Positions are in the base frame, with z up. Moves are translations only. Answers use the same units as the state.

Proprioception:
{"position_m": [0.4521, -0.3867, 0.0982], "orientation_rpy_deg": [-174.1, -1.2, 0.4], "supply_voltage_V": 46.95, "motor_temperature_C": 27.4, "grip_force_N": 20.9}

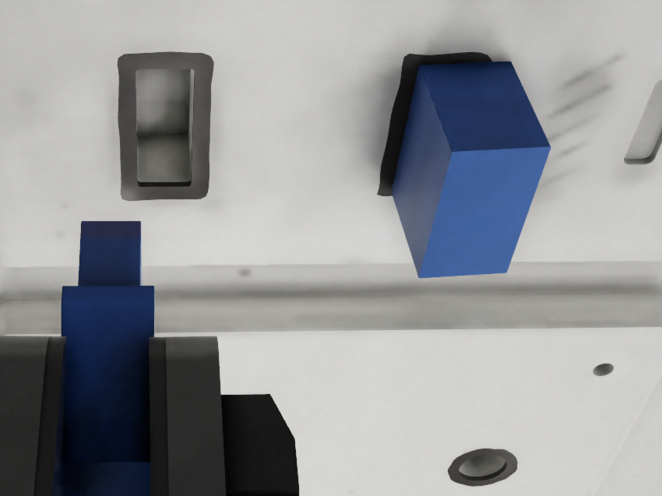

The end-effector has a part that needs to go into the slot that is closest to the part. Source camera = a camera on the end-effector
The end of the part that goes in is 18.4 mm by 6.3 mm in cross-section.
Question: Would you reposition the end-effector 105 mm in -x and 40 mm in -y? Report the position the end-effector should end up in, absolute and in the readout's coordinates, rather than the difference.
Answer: [0.3471, -0.4267, 0.0982]
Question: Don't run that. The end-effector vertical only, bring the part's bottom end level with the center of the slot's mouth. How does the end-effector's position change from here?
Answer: [0.0000, 0.0000, -0.0290]
